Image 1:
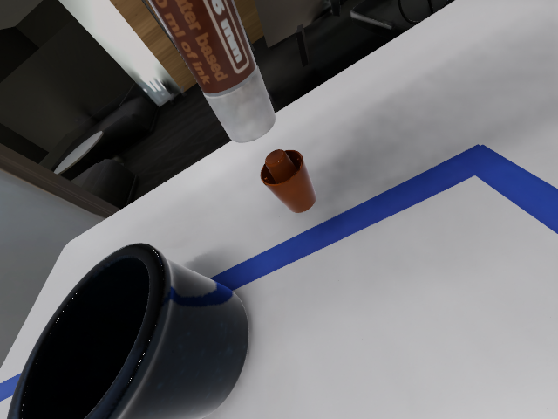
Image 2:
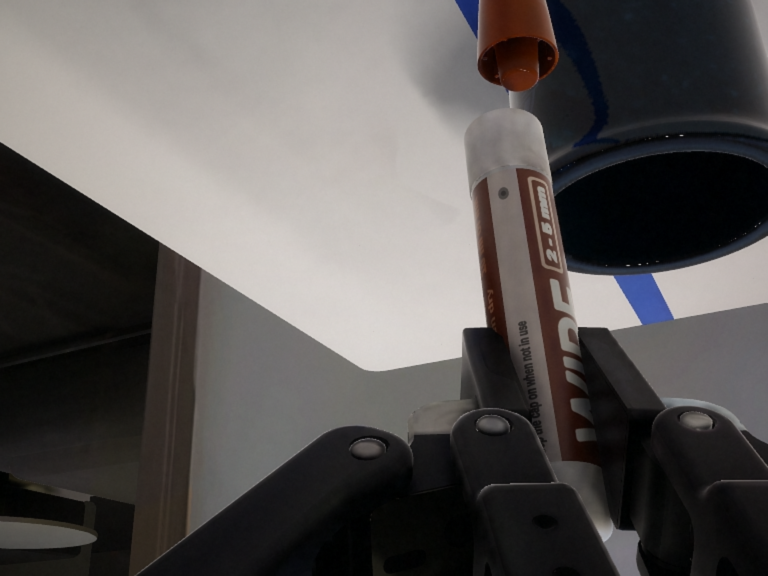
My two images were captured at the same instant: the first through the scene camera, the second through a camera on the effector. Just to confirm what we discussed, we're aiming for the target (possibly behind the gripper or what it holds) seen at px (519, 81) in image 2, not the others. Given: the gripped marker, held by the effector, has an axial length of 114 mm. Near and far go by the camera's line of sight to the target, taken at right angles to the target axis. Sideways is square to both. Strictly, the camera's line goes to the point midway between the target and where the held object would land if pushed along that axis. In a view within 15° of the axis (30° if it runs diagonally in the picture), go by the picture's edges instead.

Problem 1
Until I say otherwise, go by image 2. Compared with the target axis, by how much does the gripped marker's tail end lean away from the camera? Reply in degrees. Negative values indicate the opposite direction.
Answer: -8

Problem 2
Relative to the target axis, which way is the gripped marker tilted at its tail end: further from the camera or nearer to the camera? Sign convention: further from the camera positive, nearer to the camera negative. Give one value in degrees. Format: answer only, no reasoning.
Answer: -8

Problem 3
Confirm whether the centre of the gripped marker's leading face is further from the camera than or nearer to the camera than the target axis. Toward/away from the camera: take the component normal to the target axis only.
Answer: Further

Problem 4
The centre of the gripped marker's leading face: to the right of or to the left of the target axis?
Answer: Left

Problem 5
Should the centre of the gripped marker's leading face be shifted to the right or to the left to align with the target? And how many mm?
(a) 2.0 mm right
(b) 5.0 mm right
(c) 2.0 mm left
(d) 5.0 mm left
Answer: b
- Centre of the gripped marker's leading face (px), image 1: (252, 125)
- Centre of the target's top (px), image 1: (274, 156)
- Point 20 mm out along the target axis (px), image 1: (245, 109)
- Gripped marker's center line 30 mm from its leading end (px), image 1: (201, 19)
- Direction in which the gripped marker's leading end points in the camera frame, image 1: [0.30, 0.53, 0.79]
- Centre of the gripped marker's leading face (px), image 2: (502, 135)
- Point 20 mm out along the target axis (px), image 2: (527, 155)
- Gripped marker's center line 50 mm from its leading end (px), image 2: (531, 326)
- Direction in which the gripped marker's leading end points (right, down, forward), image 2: [-0.04, -0.84, 0.54]
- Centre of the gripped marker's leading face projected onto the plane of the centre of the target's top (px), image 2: (498, 92)
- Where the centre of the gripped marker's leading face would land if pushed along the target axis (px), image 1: (267, 150)
